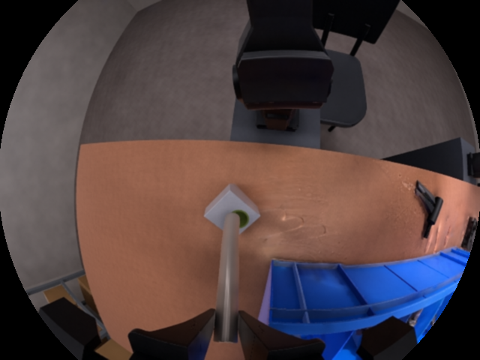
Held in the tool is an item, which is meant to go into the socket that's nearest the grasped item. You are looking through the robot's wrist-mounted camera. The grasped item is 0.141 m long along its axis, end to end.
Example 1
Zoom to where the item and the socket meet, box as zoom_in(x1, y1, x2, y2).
zoom_in(210, 180, 310, 280)
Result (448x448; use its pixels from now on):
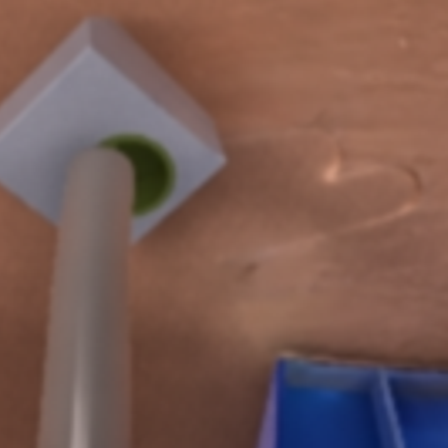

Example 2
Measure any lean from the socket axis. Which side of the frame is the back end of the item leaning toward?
Left

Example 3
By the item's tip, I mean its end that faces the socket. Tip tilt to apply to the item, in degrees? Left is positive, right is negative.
+6°

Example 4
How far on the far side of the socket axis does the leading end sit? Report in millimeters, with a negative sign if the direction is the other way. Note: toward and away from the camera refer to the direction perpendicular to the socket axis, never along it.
-9

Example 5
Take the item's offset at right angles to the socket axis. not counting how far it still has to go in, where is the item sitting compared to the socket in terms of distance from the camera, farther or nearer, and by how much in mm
nearer, 9 mm

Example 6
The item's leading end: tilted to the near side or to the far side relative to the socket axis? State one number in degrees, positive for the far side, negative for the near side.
-14

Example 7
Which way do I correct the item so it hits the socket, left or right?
right

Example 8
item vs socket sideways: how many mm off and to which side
7 mm, left

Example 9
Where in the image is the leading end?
(101, 167)

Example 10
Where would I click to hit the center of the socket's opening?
(128, 177)

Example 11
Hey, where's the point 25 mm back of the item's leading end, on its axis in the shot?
(96, 237)

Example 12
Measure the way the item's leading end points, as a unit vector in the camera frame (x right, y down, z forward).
[0.01, -0.54, 0.84]

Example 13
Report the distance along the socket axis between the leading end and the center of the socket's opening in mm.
8 mm

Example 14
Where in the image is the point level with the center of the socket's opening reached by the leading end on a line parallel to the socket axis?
(100, 154)
